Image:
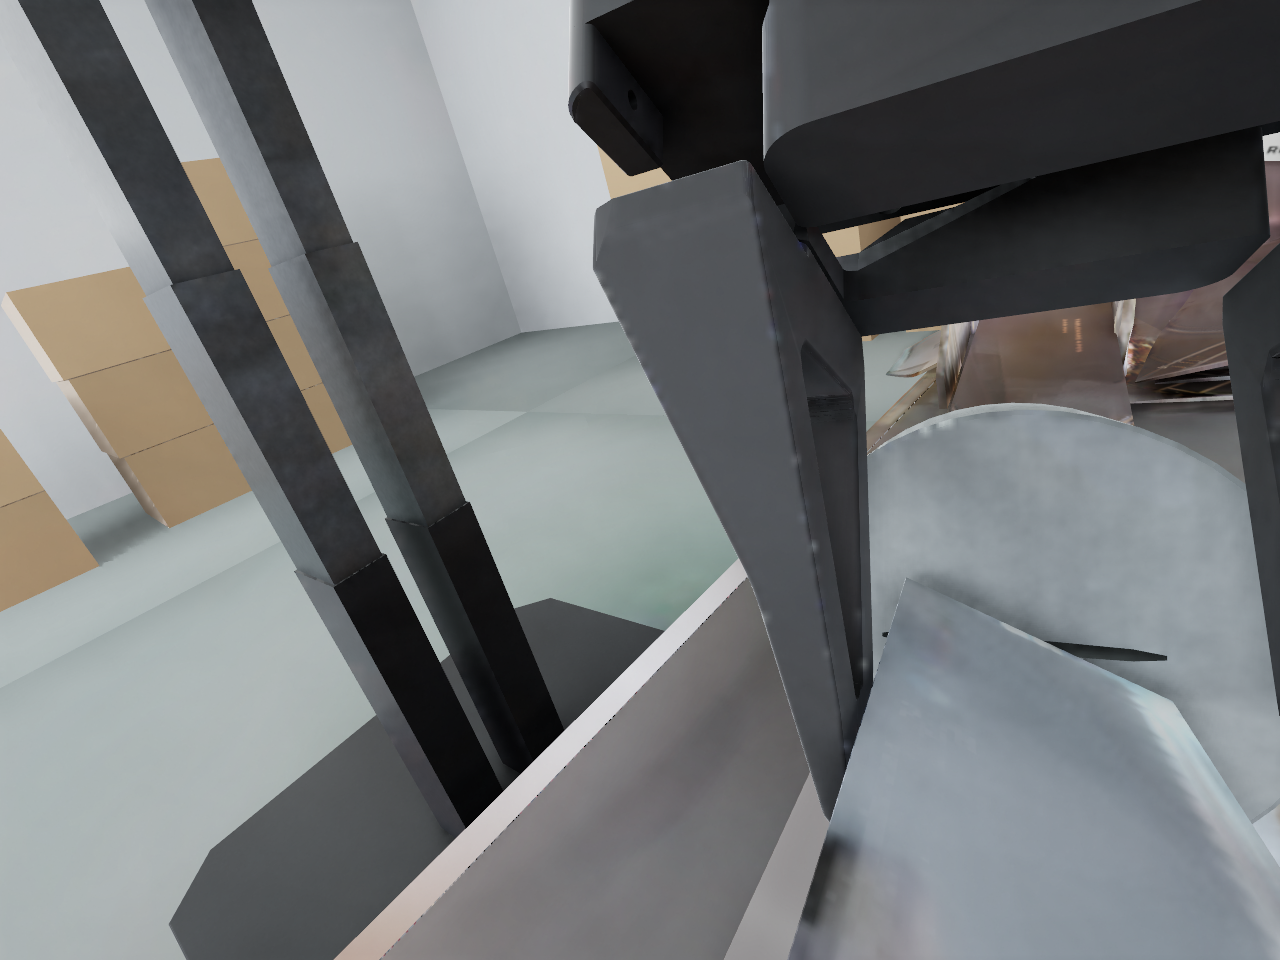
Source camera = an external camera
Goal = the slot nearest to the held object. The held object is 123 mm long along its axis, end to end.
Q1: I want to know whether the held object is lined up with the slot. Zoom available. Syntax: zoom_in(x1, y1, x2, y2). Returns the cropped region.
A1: zoom_in(710, 390, 1280, 960)
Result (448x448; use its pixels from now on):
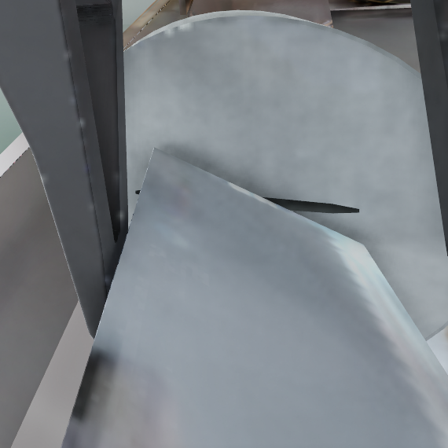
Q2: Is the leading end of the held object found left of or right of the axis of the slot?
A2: right
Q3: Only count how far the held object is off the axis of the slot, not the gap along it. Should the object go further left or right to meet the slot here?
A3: left
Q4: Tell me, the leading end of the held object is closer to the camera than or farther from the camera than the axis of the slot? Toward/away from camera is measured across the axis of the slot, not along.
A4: closer
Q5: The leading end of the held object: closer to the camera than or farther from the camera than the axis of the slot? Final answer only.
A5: closer
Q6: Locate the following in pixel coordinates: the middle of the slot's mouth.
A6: [236, 200]
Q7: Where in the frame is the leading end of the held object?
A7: [250, 193]
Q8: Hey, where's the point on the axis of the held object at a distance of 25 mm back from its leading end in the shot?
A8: [261, 237]
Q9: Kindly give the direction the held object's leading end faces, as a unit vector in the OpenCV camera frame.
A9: [0.46, -0.14, 0.87]
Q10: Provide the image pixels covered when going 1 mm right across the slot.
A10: 4.5
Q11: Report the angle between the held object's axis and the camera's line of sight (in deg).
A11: 20.6
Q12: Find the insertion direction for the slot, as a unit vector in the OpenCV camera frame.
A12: [0.47, -0.14, 0.87]
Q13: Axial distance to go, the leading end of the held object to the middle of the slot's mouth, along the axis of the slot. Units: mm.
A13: 3.1 mm
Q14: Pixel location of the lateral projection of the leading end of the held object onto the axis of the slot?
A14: [237, 205]
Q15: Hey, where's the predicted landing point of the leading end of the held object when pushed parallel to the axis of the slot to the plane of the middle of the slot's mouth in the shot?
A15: [249, 188]
